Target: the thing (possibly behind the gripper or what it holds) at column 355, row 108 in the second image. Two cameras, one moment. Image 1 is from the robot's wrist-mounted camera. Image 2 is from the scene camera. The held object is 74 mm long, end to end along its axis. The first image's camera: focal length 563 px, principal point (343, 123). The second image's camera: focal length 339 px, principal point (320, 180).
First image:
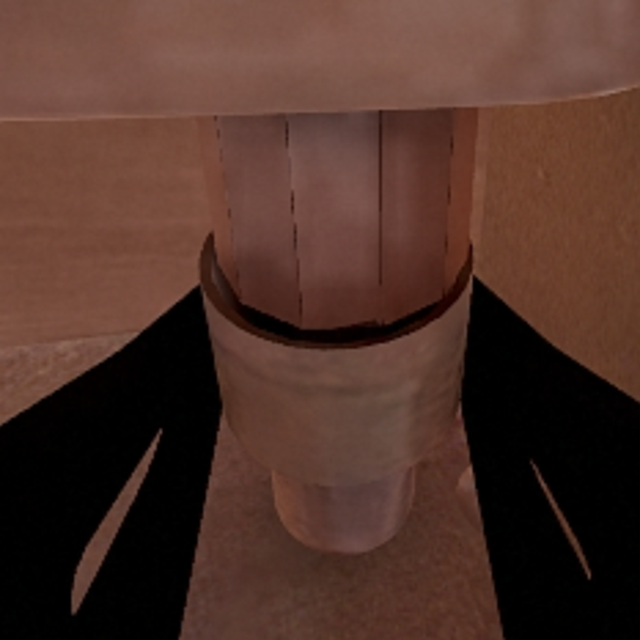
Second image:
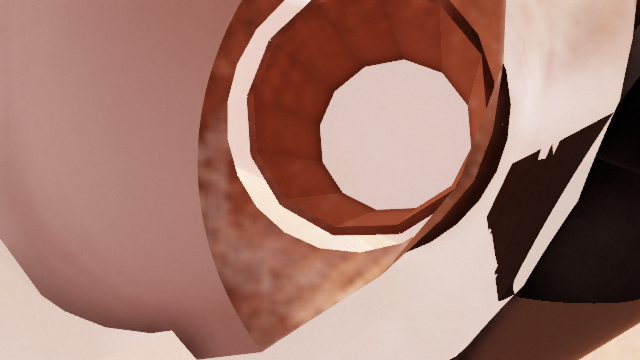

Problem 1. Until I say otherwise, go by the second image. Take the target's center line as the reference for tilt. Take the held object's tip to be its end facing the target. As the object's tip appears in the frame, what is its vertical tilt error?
Tip tilted up
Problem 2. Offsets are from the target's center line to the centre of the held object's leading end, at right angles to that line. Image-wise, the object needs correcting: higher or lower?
Higher
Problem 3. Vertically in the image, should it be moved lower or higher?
Higher
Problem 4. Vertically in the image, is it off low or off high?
Low
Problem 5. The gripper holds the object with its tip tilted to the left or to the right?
The tip is tilted to the right.
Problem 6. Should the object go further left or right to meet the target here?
right
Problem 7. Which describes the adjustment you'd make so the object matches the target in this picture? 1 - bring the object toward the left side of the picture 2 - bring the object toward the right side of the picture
2
